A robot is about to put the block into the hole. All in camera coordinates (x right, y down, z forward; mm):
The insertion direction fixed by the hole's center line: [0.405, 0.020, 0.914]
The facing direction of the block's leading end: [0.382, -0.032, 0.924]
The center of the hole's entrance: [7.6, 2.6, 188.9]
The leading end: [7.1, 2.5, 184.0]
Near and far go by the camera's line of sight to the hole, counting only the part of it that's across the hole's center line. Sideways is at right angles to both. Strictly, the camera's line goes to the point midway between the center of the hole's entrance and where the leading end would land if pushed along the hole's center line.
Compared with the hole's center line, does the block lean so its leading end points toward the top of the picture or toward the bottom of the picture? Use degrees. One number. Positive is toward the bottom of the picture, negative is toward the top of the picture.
-3
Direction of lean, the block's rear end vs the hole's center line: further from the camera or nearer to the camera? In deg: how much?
1° nearer
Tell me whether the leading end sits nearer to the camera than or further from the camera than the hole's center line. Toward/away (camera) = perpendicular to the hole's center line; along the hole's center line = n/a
Nearer
